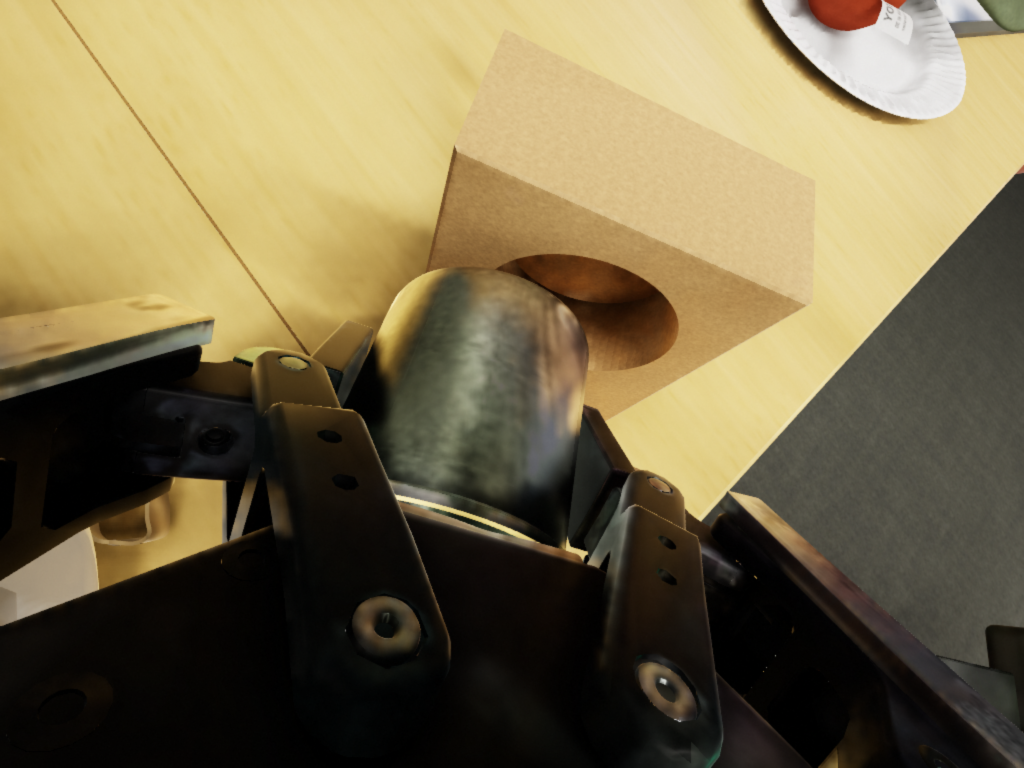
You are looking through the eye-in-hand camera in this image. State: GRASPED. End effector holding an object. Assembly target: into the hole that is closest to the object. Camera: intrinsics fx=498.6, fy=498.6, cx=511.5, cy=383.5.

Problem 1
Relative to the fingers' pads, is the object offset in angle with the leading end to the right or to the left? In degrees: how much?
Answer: 1° right

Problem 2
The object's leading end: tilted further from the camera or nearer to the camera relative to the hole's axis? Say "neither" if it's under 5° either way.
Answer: further

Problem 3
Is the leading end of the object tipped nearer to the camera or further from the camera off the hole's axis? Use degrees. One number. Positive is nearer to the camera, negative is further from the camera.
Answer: -9

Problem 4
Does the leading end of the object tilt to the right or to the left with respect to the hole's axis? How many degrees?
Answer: 2° left

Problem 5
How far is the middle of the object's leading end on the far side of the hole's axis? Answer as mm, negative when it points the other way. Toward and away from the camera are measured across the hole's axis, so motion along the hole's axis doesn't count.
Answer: -1.7

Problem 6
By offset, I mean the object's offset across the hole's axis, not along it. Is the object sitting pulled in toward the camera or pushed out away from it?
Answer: Pulled in toward the camera, 1.7 mm.

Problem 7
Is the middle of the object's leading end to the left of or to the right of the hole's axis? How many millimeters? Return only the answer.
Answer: 22.4 mm left

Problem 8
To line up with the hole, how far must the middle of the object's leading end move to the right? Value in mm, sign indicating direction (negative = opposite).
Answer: +22.4

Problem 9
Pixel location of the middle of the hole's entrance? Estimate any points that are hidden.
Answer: (574, 322)

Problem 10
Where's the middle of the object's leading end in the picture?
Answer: (490, 336)

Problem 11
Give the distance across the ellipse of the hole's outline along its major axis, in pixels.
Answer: 202

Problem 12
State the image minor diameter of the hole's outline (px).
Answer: 111

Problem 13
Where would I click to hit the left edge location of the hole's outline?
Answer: (477, 294)

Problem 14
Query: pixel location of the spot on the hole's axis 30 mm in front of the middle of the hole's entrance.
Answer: (551, 412)

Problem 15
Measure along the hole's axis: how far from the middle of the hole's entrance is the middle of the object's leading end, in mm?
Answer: 13.4 mm

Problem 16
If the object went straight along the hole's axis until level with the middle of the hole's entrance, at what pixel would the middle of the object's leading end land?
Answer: (502, 298)

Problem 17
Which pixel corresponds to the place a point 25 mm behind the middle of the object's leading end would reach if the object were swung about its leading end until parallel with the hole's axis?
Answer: (465, 415)
